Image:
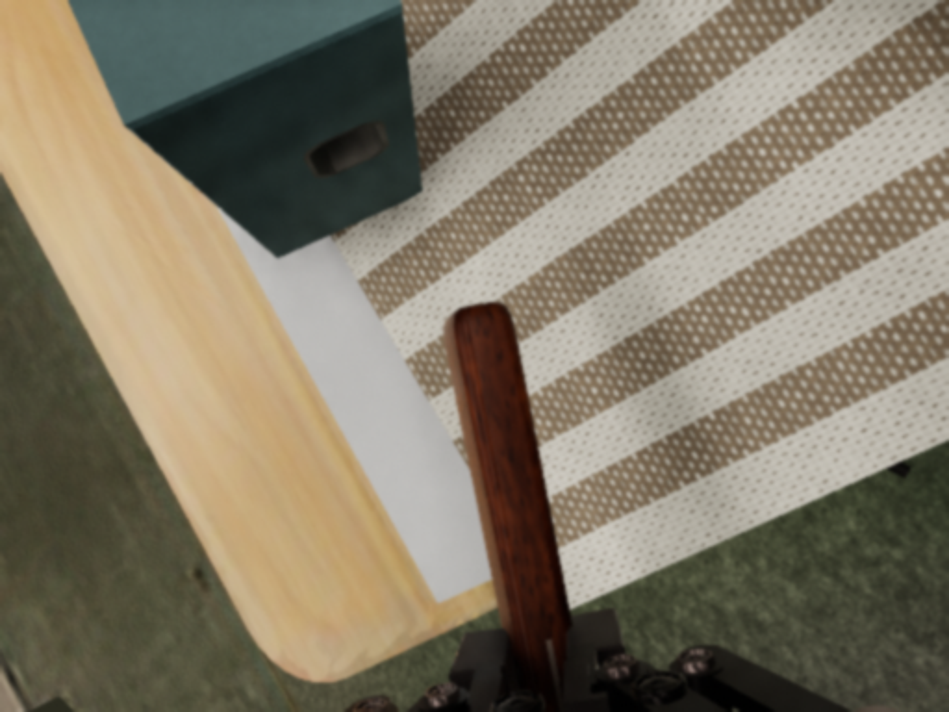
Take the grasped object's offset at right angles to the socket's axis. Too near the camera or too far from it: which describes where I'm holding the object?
Too near the camera.

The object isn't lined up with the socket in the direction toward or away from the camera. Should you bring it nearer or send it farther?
Farther

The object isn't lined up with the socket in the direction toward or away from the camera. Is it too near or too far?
Too near

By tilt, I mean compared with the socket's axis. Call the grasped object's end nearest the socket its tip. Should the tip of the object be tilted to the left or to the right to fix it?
The tip should be tilted to the left.

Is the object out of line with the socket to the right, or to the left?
right

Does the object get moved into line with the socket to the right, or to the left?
left

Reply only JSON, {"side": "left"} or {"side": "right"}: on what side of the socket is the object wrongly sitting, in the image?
{"side": "right"}
